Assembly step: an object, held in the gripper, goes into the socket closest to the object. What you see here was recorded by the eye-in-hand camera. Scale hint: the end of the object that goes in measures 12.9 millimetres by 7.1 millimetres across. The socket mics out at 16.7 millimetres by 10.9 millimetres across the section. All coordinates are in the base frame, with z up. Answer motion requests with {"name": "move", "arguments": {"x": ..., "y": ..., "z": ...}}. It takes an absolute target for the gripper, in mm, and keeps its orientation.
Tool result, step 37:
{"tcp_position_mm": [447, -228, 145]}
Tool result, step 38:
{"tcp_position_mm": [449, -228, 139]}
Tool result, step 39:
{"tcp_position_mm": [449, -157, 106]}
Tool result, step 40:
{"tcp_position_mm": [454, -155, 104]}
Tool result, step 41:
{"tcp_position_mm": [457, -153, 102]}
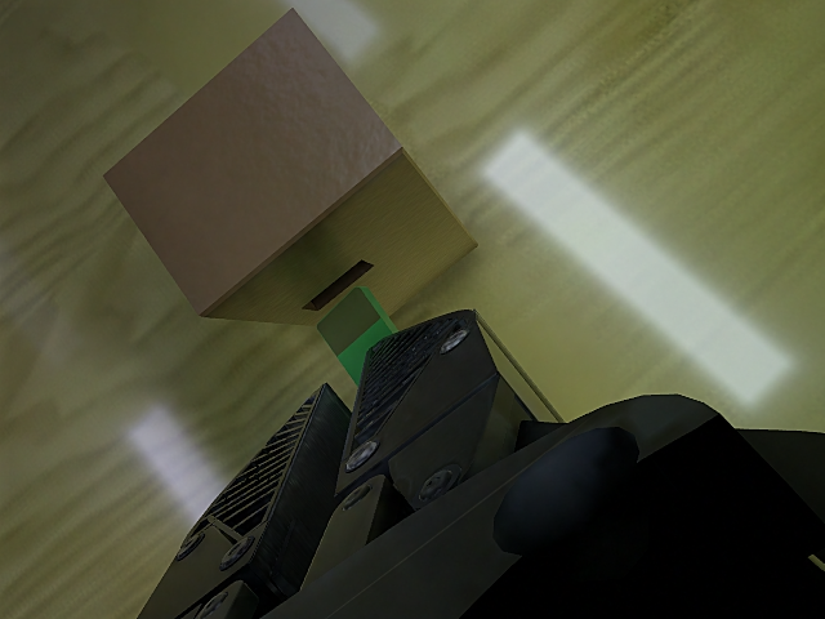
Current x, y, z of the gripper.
[457, -153, 102]
